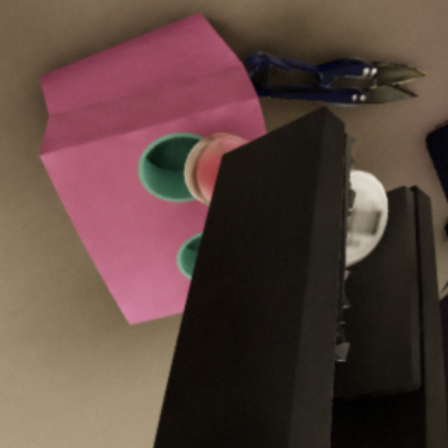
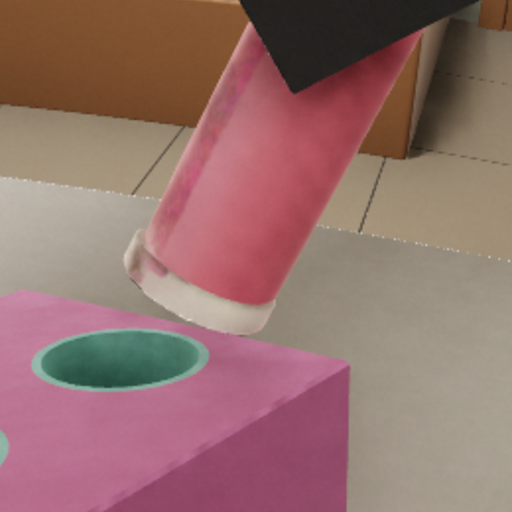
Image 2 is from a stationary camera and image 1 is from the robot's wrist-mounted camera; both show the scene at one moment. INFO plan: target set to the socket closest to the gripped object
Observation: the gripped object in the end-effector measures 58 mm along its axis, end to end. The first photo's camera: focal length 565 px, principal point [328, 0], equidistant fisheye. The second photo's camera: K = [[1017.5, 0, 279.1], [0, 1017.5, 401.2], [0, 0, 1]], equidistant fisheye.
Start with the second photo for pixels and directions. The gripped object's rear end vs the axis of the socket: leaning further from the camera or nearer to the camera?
nearer
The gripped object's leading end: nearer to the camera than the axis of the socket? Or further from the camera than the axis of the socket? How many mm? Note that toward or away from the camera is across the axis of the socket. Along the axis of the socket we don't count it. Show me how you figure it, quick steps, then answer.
The second photo: leading end at [192, 292], socket at [119, 357]
The first photo: leading end at [217, 168], socket at [180, 169]
Let g be the gap along the axis, d the offset away from the second photo's camera, and s the offset to the right in the second photo
s ≈ 10.6 mm
In the second photo it looks 8.0 mm out along the axis: 0.94 g + 0.35 d - 0.01 s = 8.0
In the first photo it looks 10.4 mm across the axis (right is positive): -0.77 d + 0.63 s = 10.4
Solving: g = 10.4 mm, d = -4.8 mm
So: 4.8 mm nearer
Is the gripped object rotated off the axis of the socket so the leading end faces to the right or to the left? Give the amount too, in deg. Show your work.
Leading end at [192, 292]
20 mm back along its center line: [259, 163]
If it were straight, that would be at [188, 146]
The difference has a component of 69.4 px to the right
At about 7.72 px/mm, that's 69.4 / 7.72 = 9.0 mm
Its rear end leans asin(9.0 / 20) = 27° that way, so its leading end points to the left
So: 27° left
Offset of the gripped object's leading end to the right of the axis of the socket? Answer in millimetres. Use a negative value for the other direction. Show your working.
Leading end at [192, 292], socket at [119, 357]
Gap along the axis ≈ 10.5 mm
Pushed straight in, it lands at [195, 365]
Its miss has a component of 75.4 px to the right
Scale that way ≈ 7.1 px/mm
Offset = 75.4 / 7.1 = 10.6 mm
So: +10.6
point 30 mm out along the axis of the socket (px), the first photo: [191, 232]
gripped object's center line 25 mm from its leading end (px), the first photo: [265, 188]
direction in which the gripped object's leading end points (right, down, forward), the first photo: [-0.62, 0.06, 0.78]
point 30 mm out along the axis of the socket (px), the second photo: [107, 148]
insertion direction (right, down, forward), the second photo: [0.01, 0.92, 0.39]
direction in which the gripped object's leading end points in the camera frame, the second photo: [-0.45, 0.80, 0.39]
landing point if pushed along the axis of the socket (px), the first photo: [212, 149]
